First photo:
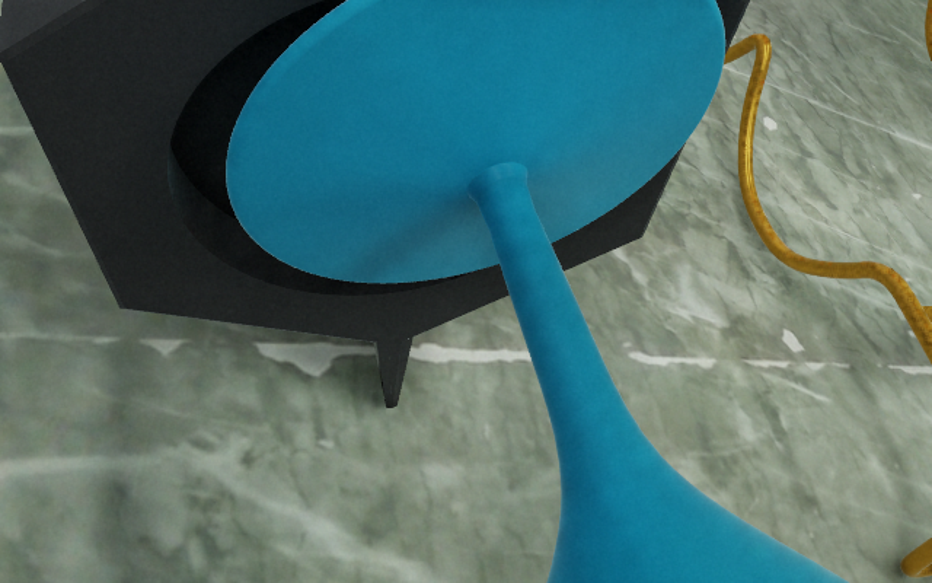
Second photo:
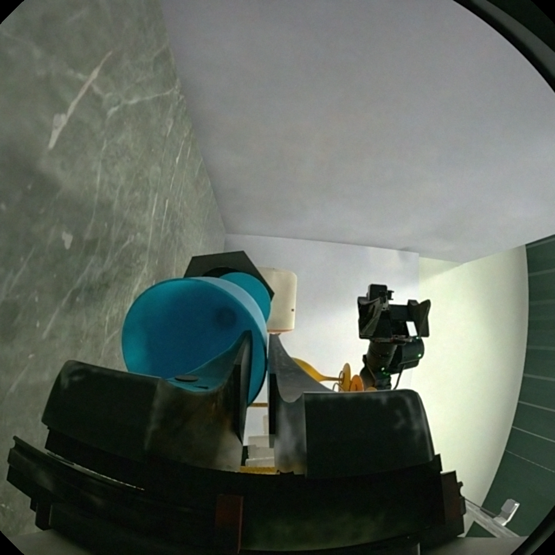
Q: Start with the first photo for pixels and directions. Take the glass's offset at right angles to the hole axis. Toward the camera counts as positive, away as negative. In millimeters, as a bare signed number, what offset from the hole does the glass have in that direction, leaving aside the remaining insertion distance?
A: 15
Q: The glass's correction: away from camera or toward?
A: Away from the camera.
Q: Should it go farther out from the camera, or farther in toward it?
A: Farther out from the camera, 15 mm.
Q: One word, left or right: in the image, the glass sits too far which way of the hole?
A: right
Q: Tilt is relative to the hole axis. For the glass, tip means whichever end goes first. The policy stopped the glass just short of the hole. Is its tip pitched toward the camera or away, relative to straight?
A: Its tip is pitched toward the camera.
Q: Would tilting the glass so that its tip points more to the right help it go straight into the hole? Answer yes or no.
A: yes
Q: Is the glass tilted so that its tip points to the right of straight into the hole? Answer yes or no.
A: no
